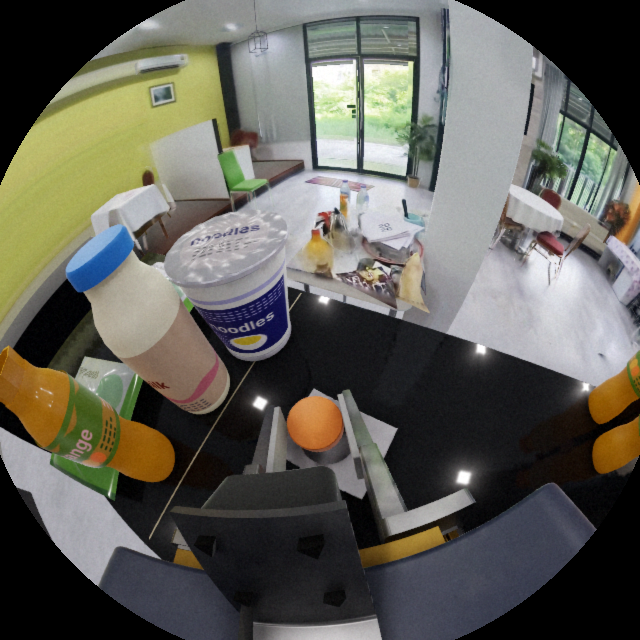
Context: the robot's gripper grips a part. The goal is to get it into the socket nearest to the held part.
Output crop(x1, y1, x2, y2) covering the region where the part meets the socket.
crop(280, 350, 400, 470)
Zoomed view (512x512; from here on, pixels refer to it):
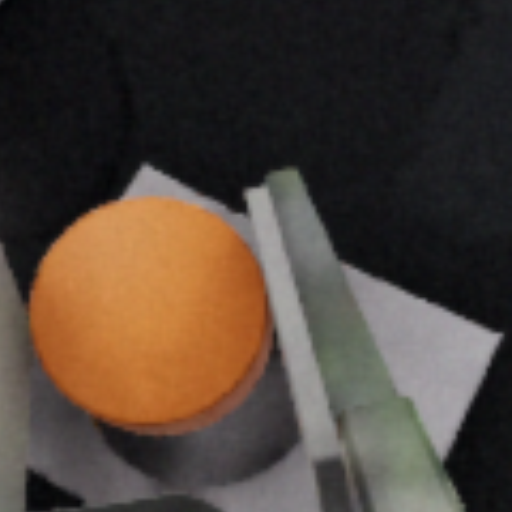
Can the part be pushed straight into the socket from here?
No. Tilt the part's upper end 4° right and 5° up in the image, pivoting on its lower end. Move the part 5.7 mm right and 5.6 mm down in the image. Then slide it straight in.
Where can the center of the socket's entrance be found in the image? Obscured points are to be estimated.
(202, 372)
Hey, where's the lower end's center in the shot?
(162, 329)
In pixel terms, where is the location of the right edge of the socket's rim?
(323, 367)
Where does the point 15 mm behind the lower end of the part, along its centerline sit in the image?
(148, 311)
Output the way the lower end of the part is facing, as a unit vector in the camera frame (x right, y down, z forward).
[0.11, 0.57, 0.82]
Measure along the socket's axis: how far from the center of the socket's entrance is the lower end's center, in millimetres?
Can't tell exactly when looking along the axis: roughly 0 to 13 mm. A look from the side would settle it.
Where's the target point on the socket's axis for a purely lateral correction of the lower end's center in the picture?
(201, 364)
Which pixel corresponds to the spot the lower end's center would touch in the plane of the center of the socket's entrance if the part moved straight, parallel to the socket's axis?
(164, 337)
